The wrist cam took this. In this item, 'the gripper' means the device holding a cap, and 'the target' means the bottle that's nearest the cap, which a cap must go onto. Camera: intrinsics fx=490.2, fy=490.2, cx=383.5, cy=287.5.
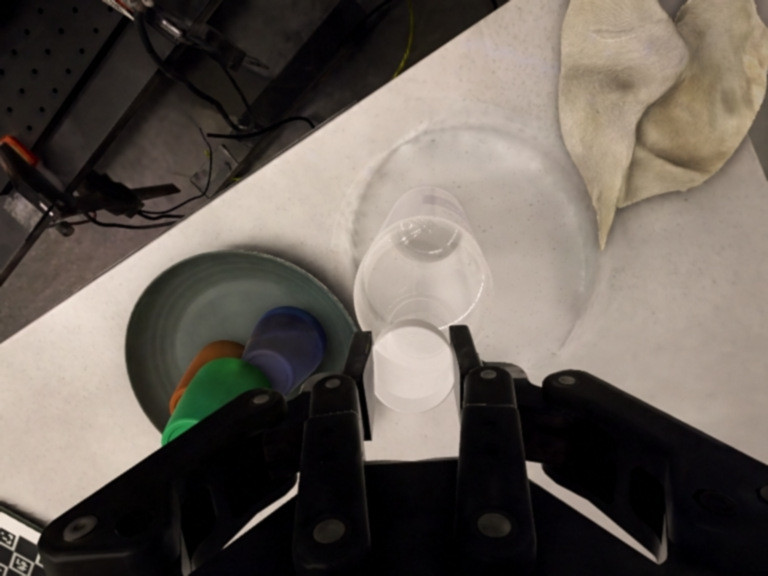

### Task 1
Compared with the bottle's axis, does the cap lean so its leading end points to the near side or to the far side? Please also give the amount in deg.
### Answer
far side, 13°

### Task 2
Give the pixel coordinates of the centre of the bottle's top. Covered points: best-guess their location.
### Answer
(420, 331)

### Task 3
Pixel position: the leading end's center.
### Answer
(412, 358)

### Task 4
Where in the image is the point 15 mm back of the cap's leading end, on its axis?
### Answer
(411, 368)

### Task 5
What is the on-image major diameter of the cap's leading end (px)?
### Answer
81 px

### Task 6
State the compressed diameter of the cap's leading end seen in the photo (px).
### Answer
79 px

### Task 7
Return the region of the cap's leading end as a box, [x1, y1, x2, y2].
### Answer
[372, 319, 452, 398]

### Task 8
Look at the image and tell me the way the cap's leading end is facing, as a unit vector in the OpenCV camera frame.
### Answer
[0.06, -0.07, 1.00]

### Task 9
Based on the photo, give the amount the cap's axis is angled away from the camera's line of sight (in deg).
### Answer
12°

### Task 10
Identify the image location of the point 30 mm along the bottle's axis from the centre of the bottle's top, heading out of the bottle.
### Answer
(418, 363)

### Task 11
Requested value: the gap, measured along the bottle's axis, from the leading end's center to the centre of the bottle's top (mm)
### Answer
27 mm

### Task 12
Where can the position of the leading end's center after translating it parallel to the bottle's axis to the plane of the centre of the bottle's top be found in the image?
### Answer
(414, 331)

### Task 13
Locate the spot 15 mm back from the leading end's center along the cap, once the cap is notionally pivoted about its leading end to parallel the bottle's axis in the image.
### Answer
(410, 377)

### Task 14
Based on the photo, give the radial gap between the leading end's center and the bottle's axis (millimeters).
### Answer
3 mm
